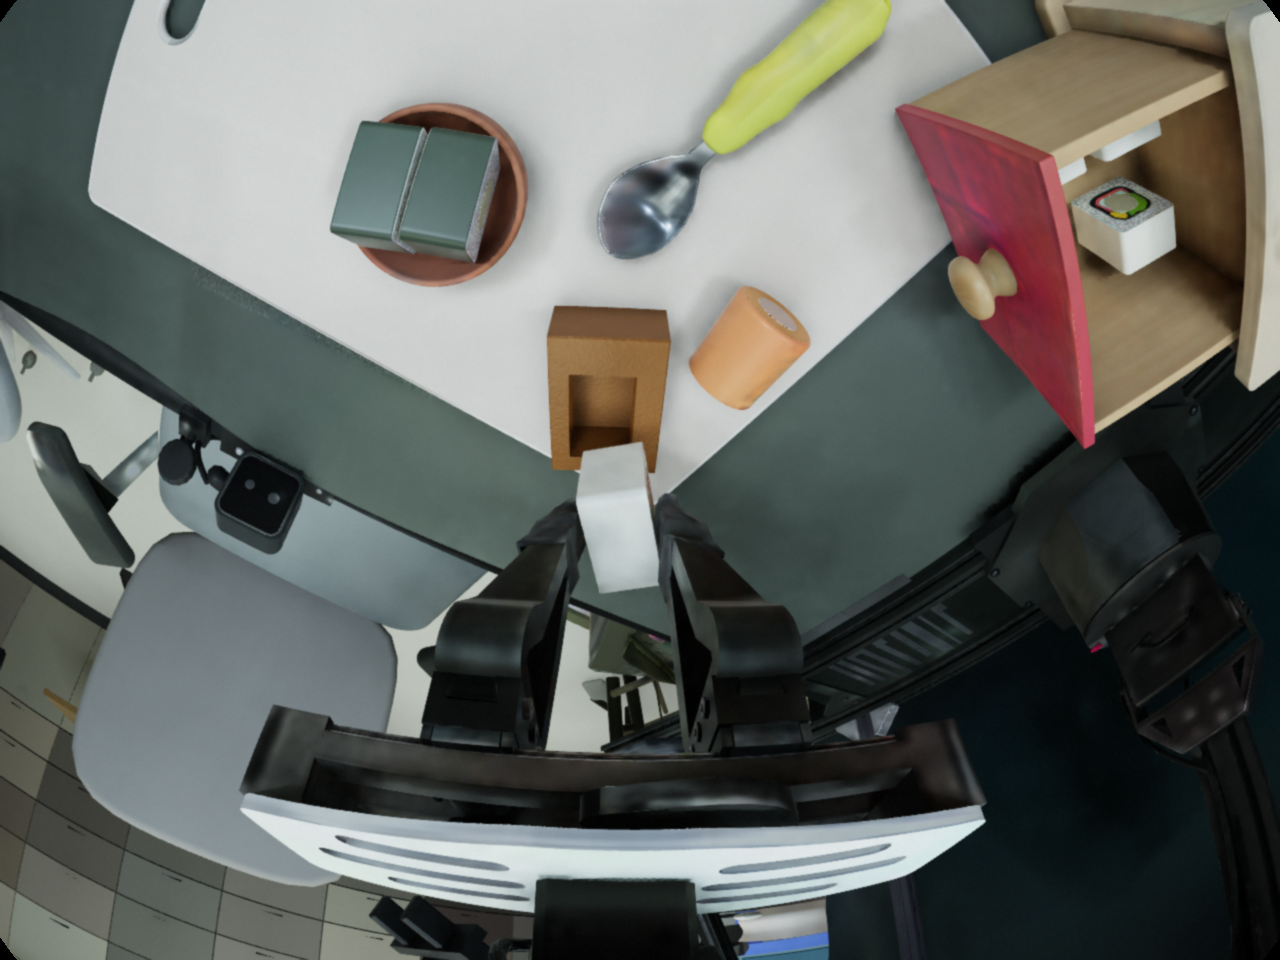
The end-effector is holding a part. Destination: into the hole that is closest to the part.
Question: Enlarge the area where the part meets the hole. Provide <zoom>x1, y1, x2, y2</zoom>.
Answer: <zoom>510, 310, 820, 620</zoom>
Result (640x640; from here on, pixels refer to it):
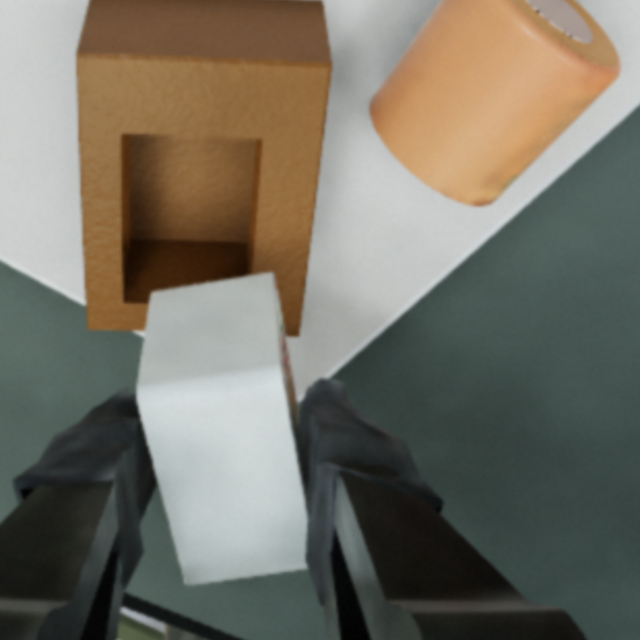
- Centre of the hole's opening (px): [188, 225]
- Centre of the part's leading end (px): [231, 369]
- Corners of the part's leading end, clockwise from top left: [151, 287], [273, 267], [304, 444], [192, 461]
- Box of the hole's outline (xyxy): [120, 133, 263, 307]
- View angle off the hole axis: 37 degrees
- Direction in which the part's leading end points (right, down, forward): [-0.03, -0.47, 0.88]
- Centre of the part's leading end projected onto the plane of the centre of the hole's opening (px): [231, 237]

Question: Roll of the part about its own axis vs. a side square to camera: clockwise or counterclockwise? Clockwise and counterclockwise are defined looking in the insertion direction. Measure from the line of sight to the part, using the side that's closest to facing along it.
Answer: Counterclockwise

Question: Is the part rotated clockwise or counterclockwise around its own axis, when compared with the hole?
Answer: Counterclockwise

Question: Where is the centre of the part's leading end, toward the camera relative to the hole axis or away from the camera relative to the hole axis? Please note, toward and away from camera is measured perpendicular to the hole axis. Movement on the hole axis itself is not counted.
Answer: Away

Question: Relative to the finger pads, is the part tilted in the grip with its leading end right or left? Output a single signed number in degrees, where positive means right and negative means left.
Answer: 0

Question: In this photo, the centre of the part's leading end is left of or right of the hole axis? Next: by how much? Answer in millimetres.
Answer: 9 mm right

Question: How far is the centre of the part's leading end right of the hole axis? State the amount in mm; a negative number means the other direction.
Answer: 9

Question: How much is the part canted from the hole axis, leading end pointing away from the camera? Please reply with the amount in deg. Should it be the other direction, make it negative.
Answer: 16

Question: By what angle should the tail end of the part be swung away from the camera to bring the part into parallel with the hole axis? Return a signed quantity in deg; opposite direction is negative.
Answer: 16
